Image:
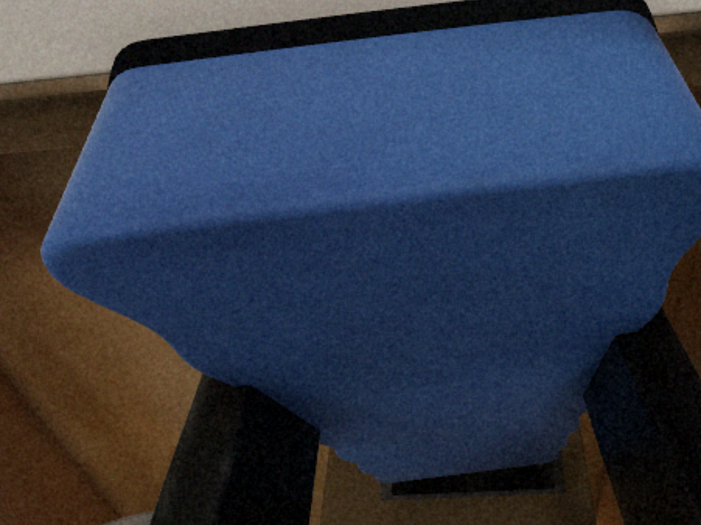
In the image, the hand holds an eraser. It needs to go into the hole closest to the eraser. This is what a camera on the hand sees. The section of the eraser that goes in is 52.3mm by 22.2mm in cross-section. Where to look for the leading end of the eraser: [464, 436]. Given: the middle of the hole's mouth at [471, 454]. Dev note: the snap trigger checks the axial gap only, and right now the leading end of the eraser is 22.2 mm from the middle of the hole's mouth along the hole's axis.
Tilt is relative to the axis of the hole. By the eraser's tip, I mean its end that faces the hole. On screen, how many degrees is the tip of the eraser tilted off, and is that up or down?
2.6°, up
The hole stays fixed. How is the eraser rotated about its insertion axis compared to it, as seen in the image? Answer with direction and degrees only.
counterclockwise 4.5 degrees
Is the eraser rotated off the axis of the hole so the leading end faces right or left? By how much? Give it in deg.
right, 1.1 degrees
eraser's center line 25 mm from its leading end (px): [458, 410]
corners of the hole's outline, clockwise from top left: [393, 422], [546, 415], [556, 488], [389, 495]
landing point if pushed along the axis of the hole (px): [467, 455]
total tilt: 2.8 degrees
